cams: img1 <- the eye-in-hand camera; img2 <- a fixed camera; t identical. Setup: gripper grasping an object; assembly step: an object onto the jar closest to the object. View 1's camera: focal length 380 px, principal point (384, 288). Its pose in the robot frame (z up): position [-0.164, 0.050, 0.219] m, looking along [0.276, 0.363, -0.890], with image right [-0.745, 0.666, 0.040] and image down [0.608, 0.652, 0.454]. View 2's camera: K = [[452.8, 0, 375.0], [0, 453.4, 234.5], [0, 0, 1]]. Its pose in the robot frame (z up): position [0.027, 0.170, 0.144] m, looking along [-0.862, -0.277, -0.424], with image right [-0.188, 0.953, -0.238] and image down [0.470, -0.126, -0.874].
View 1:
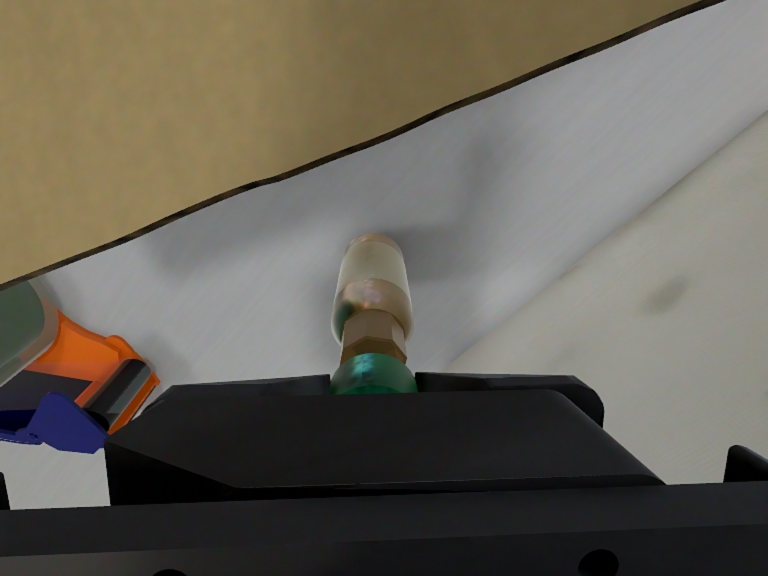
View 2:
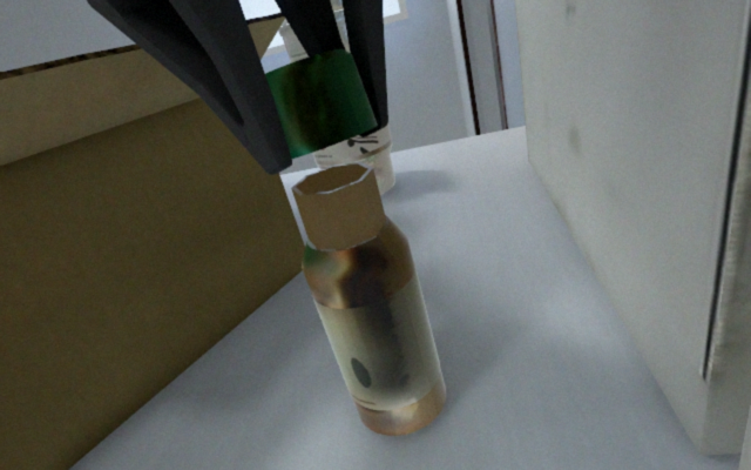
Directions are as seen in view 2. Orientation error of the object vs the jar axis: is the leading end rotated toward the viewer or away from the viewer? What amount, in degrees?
9° toward
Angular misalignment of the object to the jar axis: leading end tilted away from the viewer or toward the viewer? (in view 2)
toward
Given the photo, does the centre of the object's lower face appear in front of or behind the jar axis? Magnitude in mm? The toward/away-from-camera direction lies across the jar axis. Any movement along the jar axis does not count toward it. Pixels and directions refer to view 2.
3.2 mm in front
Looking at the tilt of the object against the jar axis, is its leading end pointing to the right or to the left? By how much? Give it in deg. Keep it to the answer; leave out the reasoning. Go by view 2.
4° right
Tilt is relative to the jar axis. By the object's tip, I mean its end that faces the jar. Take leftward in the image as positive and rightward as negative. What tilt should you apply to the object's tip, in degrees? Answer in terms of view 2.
4°
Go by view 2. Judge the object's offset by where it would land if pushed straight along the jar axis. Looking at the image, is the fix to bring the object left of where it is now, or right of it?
The fix is to bring it left.
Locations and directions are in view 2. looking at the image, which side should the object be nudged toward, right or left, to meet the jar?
left
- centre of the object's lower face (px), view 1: (373, 391)
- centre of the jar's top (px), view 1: (372, 363)
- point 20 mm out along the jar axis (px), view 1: (373, 401)
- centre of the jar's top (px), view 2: (331, 177)
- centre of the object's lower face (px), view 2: (327, 143)
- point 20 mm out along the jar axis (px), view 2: (312, 115)
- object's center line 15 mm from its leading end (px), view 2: (308, 93)
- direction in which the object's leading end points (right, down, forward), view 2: [0.33, 0.90, 0.28]
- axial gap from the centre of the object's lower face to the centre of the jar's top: 11.5 mm
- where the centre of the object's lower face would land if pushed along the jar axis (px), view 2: (337, 178)
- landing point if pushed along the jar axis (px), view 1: (373, 371)
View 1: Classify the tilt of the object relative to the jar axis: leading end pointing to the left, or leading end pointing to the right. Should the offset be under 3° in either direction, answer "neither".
neither
